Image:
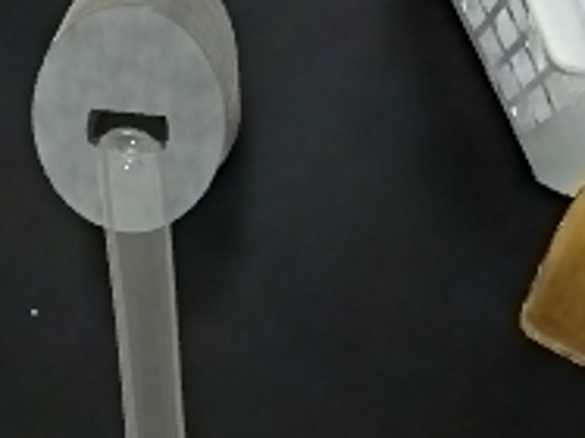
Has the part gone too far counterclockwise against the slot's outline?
No

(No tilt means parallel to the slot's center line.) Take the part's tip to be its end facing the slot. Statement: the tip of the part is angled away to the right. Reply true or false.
false
